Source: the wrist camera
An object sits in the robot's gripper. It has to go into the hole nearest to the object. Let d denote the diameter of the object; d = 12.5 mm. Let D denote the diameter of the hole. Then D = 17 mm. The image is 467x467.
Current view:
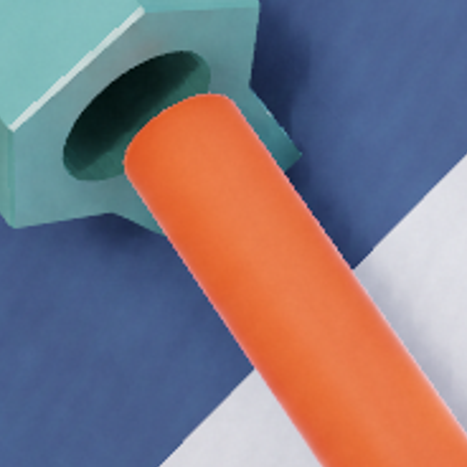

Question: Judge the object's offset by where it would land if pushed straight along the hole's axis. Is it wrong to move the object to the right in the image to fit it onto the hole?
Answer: Yes
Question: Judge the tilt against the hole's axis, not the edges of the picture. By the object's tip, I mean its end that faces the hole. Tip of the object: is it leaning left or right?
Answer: Right.
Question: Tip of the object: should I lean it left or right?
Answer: Left.
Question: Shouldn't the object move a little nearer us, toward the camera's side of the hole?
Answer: Yes
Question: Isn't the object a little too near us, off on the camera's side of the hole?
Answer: No
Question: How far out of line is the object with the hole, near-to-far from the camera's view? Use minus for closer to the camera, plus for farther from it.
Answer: +3.7 mm
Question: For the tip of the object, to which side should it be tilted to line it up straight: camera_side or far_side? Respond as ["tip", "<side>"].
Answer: ["tip", "far_side"]
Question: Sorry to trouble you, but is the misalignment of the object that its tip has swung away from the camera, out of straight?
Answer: No
